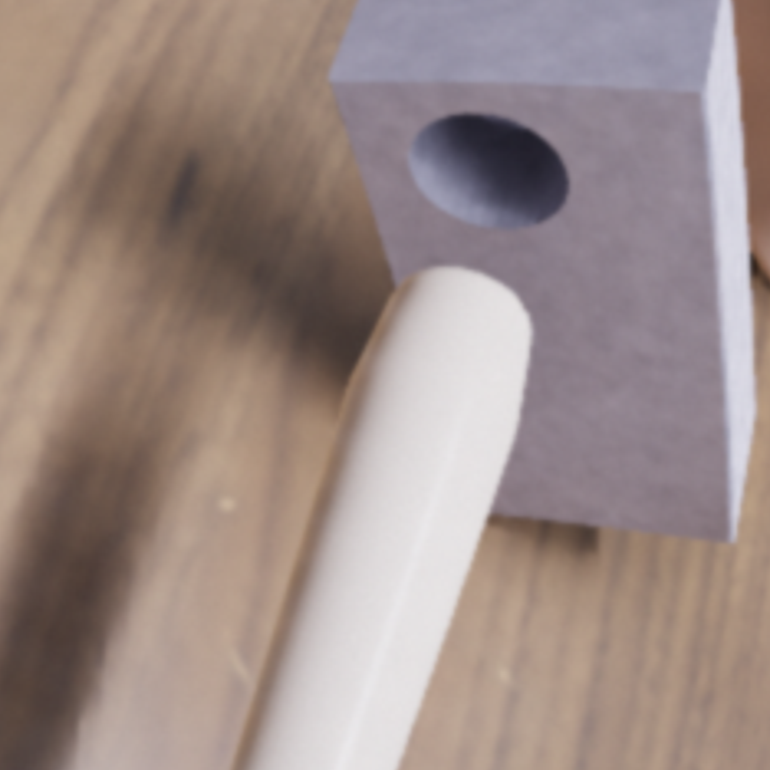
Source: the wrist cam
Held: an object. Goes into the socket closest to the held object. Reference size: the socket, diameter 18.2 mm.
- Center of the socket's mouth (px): (488, 172)
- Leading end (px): (468, 296)
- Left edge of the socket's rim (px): (409, 150)
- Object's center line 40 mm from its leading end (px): (357, 633)
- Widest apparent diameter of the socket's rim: 164 px
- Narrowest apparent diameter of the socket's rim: 109 px
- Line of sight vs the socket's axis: 45 deg
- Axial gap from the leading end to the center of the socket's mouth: 23 mm
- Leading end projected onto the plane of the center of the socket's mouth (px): (509, 153)

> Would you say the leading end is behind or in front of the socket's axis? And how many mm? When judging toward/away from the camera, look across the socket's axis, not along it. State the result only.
In front, 4 mm

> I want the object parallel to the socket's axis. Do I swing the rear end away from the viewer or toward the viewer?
Toward

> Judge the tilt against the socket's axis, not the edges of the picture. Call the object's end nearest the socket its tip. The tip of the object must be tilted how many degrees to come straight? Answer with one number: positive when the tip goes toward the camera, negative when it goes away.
-7°

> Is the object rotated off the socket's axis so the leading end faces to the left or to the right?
Right

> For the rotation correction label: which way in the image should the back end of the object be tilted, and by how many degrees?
Right, 2°

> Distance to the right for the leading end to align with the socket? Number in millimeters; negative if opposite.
-2

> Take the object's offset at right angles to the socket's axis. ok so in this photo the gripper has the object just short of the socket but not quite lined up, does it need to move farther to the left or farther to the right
farther to the left
